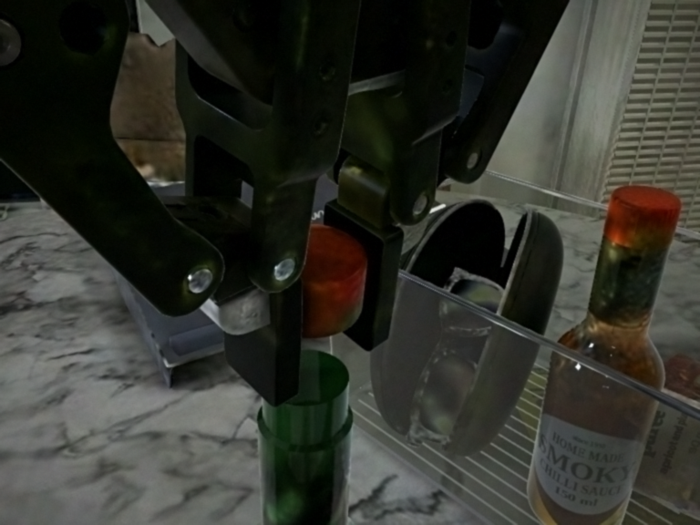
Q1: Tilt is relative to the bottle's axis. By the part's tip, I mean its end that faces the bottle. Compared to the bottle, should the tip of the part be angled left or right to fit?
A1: Right.

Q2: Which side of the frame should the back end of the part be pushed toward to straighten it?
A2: Left

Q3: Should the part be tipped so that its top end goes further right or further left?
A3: left

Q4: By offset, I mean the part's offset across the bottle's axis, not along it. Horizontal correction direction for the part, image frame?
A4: left

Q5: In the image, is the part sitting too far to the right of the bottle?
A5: Yes

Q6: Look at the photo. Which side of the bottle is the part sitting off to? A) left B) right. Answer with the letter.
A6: B

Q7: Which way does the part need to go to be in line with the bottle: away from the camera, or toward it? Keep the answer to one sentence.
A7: It needs to go toward the camera.

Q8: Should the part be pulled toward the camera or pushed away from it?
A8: pulled

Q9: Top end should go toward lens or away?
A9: away
